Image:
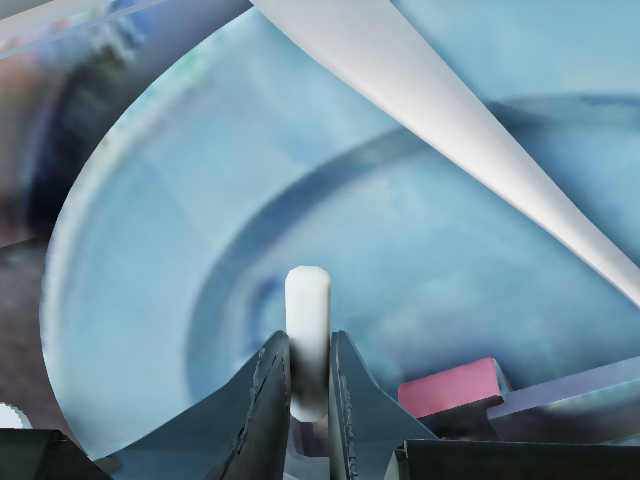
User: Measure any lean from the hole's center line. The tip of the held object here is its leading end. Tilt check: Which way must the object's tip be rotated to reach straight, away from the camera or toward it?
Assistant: The tip must be rotated 5° away from the camera.
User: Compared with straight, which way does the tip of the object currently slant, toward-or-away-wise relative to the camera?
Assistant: Toward the camera
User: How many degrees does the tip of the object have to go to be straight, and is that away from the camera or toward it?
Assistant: 5°, away from the camera
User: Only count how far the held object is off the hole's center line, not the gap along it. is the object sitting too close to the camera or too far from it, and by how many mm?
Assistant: too far from the camera, 3.5 mm
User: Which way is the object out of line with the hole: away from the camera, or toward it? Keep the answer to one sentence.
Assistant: It is out of line away from the camera.
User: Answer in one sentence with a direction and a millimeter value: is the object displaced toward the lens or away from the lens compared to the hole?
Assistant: It is displaced 3.5 mm away from the lens.
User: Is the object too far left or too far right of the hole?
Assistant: left
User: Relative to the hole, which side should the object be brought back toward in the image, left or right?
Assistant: Right
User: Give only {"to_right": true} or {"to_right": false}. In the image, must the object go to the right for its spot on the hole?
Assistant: {"to_right": true}
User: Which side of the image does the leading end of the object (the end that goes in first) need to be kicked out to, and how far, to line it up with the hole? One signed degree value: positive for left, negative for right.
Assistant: -5°
